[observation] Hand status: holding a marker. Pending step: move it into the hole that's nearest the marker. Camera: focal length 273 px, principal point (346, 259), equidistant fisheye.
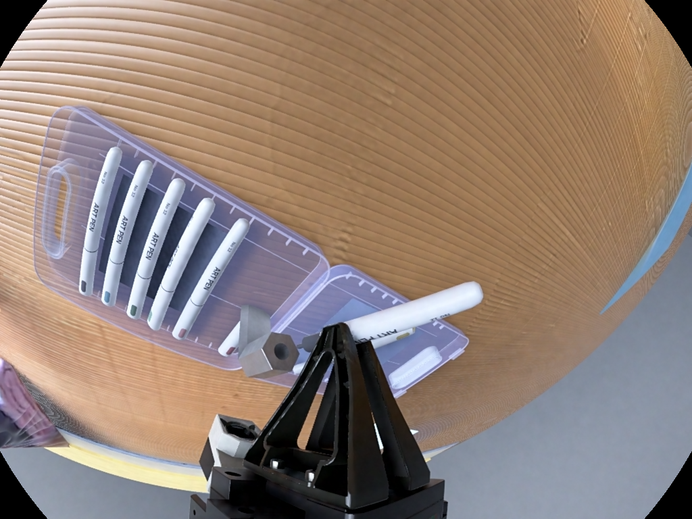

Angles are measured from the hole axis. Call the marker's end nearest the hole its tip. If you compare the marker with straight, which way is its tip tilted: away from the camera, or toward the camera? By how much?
Toward the camera, 3 degrees
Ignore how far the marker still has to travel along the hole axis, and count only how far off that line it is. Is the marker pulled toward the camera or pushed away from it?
pushed
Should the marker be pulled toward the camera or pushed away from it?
pulled
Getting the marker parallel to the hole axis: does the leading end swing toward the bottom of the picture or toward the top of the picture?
Down
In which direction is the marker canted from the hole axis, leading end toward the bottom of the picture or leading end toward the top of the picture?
Up
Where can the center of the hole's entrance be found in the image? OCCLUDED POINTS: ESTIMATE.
(281, 351)
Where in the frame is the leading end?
(297, 346)
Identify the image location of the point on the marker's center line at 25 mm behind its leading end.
(328, 339)
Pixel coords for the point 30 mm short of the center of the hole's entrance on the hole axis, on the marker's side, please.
(311, 339)
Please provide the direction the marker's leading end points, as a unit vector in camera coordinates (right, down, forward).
[-0.76, 0.36, 0.55]
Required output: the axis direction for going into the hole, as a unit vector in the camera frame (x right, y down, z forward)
[-0.68, 0.46, 0.57]
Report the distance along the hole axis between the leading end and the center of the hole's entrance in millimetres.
13.3 mm
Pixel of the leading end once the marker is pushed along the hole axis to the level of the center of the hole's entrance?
(284, 351)
